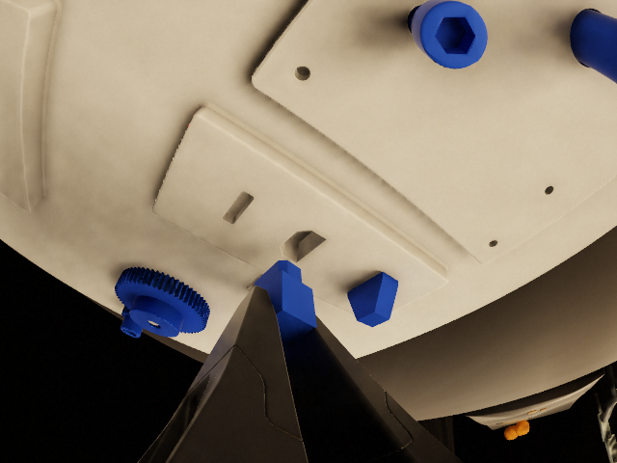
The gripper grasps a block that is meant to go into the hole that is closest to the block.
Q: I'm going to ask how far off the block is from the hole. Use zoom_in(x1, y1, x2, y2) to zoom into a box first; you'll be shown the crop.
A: zoom_in(180, 210, 350, 380)
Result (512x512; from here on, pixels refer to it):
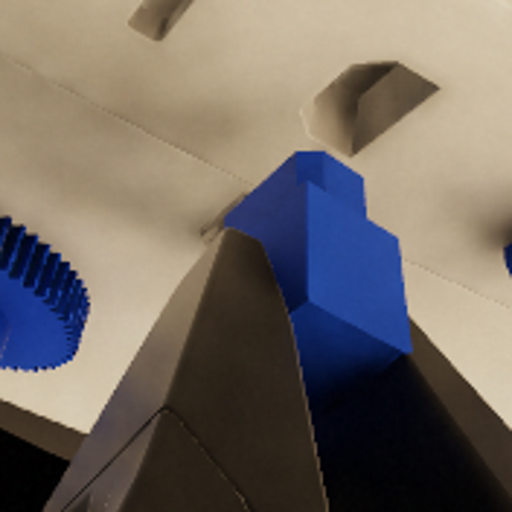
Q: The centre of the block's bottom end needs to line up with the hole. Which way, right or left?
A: Right
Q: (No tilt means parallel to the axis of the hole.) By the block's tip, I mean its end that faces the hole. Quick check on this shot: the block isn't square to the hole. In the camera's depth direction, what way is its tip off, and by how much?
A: Away from the camera, 14°
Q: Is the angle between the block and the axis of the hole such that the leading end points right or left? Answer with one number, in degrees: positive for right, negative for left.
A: -7
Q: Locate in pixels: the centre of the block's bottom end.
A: [287, 202]
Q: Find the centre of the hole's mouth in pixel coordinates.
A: [360, 107]
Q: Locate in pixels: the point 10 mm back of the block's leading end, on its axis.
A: [286, 266]
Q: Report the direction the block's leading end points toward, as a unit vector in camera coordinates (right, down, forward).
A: [-0.07, -0.55, 0.83]
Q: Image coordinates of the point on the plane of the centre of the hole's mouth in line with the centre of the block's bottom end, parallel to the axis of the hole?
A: [307, 103]
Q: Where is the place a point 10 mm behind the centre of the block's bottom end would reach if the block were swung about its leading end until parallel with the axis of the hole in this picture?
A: [273, 278]
